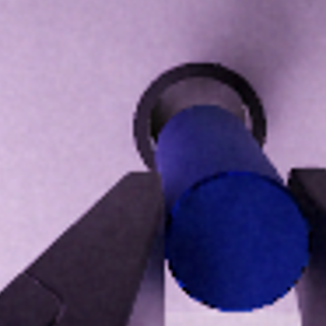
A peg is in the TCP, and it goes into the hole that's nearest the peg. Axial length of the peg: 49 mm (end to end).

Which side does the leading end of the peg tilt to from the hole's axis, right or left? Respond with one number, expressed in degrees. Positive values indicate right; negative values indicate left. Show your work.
Leading end at [204, 152]
30 mm back along its center line: [221, 198]
If it were straight, that would be at [213, 189]
The difference has a component of 7.9 px right
At about 7.71 px/mm, that's 7.9 / 7.71 = 1.0 mm
Its rear end leans asin(1.0 / 30) = 2° that way, so its leading end points left
Answer: -2

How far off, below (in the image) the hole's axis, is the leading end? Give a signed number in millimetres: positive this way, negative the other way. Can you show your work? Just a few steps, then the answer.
Leading end at [204, 152], hole at [199, 128]
Gap along the axis ≈ 2.8 mm
Pushed straight in, it lands at [203, 149]
Its miss has a component of 21.3 px toward the bottom of the picture
Scale that way ≈ 5.9 px/mm
Offset = 21.3 / 5.9 = 3.6 mm
Answer: 3.6

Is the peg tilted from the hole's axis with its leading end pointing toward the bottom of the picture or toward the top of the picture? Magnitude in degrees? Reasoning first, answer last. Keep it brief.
Leading end at [204, 152]
30 mm back along its center line: [221, 198]
If it were straight, that would be at [213, 189]
The difference has a component of 9.6 px toward the bottom of the picture
At about 7.54 px/mm, that's 9.6 / 7.54 = 1.3 mm
Its rear end leans asin(1.3 / 30) = 2° that way, so its leading end points toward the top of the picture
Answer: 2° up
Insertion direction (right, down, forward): [0.07, -0.10, 0.99]
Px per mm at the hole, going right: 6.0
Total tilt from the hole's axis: 3°
